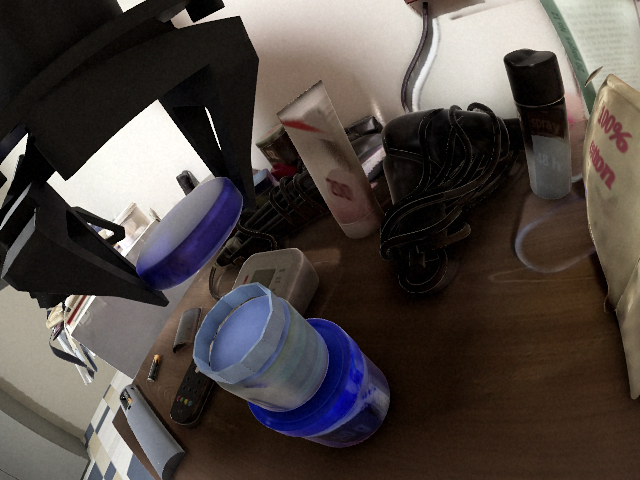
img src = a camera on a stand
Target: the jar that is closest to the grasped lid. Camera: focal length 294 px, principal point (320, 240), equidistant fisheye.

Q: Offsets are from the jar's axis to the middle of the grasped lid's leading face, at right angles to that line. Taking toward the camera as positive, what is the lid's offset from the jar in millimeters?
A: -8.6 mm
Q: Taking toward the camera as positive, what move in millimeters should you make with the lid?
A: 8.6 mm
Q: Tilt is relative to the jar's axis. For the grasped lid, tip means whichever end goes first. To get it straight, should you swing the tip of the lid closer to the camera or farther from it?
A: closer
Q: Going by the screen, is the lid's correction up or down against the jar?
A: The correction is down on the screen.
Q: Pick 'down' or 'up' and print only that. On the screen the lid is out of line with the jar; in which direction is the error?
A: up
